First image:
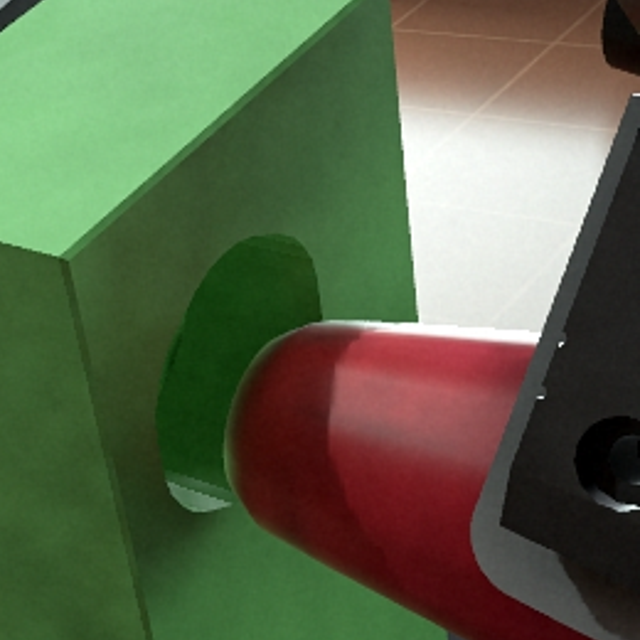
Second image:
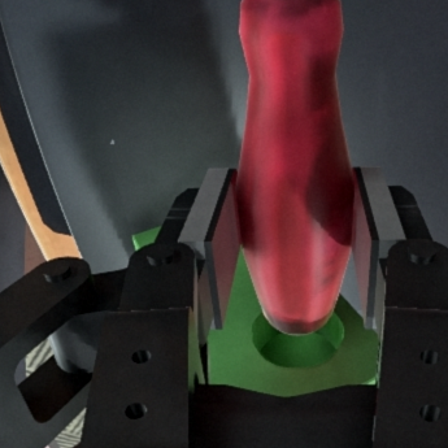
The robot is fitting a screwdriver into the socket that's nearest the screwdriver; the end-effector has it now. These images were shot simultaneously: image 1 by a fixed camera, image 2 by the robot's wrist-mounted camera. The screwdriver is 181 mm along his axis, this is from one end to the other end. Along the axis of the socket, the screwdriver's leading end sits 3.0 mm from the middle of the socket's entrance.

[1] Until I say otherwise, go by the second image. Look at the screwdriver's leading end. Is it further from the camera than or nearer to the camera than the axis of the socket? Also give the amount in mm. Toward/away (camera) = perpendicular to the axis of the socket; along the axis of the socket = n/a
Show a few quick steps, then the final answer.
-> The second image: leading end at (298, 316), socket at (297, 331)
The first image: leading end at (261, 415), socket at (243, 374)
Let g be the gap along the axis, d the offset away from the second image's camera, and s the offset to the right in the second image
s ≈ 0.5 mm
In the second image it looks 4.4 mm out along the axis: 0.64 g + 0.77 d = 4.4
In the first image it looks 3.3 mm across the axis (down is positive): 0.97 d + 0.26 s = 3.3
Solving: g = 2.9 mm, d = 3.3 mm
Answer: 3.3 mm further
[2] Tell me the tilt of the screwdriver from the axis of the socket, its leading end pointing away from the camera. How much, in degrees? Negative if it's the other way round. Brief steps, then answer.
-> Leading end at (298, 316)
50 mm back along its center line: (295, 182)
If it were straight, that would be at (295, 180)
The difference has a component of 2.1 px nearer to the camera
At about 2.3 px/mm, that's 2.1 / 2.3 = 0.9 mm
Its tail end leans asin(0.9 / 50) = 1° that way, so its leading end points further from the camera
Answer: +1
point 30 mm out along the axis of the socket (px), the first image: (538, 459)
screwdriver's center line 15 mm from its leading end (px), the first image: (402, 455)
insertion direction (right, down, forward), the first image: [-0.70, -0.26, 0.66]
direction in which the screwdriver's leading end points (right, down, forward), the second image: [0.03, 0.82, 0.57]
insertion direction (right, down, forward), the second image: [0.03, 0.83, 0.56]
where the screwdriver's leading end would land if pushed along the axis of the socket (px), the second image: (298, 323)
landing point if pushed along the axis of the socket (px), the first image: (235, 407)
